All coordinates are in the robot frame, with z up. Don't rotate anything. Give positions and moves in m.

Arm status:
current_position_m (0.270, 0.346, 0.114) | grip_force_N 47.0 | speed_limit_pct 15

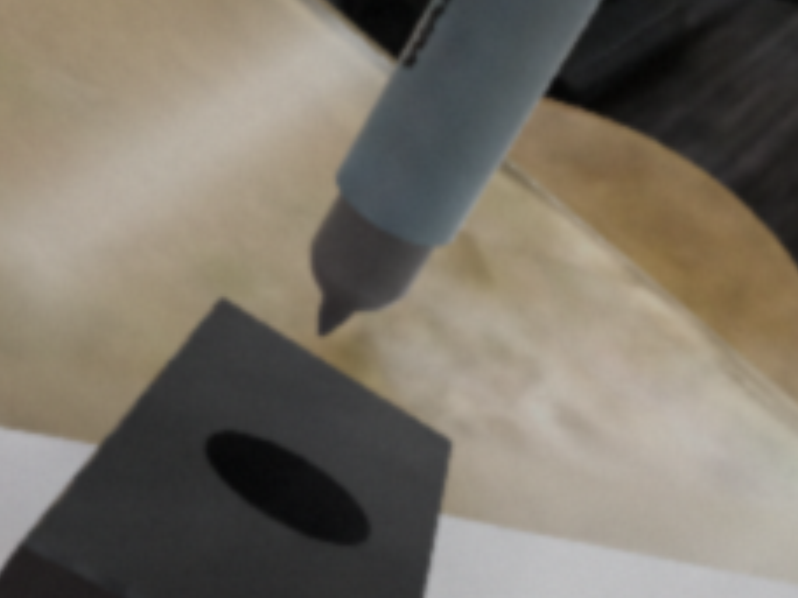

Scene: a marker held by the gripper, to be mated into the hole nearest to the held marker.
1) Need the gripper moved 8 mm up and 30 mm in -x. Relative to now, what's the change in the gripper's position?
(-0.030, 0.000, 0.008)
